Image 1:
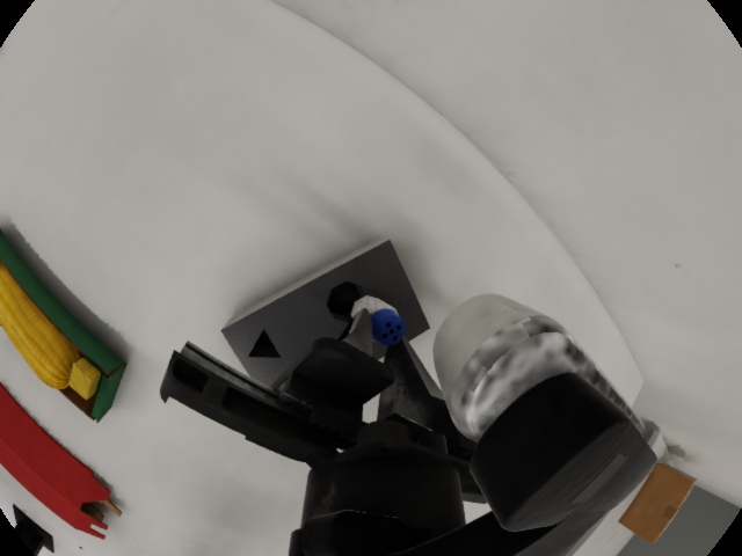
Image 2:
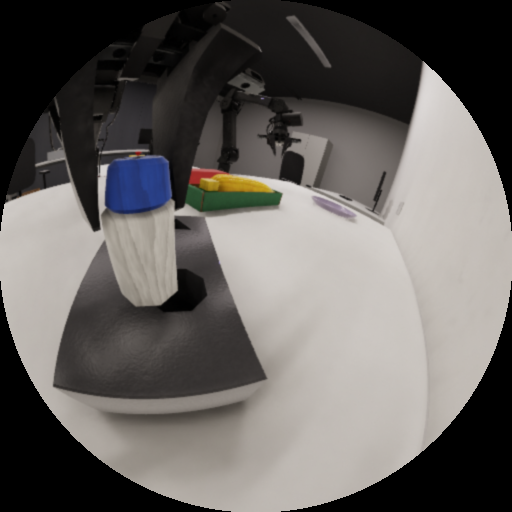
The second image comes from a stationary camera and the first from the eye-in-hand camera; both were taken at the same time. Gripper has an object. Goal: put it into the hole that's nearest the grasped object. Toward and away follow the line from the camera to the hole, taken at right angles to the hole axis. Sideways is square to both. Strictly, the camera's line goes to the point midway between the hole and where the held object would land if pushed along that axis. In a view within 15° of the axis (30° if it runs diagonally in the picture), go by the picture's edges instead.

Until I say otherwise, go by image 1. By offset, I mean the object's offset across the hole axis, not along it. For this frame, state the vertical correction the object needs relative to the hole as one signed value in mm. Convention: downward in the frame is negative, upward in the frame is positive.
+6 mm
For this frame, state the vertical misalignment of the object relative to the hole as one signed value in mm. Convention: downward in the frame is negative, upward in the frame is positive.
-6 mm
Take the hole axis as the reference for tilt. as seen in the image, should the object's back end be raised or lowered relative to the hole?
it should be raised.
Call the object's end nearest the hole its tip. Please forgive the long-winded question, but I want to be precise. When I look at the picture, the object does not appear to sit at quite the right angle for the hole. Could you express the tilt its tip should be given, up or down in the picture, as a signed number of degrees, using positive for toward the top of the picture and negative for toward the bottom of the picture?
-2°
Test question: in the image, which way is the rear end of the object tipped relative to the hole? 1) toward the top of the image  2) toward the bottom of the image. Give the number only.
2
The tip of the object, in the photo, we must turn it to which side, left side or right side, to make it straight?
right
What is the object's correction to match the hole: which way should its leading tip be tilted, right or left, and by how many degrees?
Right, 2 degrees
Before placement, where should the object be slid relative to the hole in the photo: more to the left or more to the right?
It should be slid more to the left.
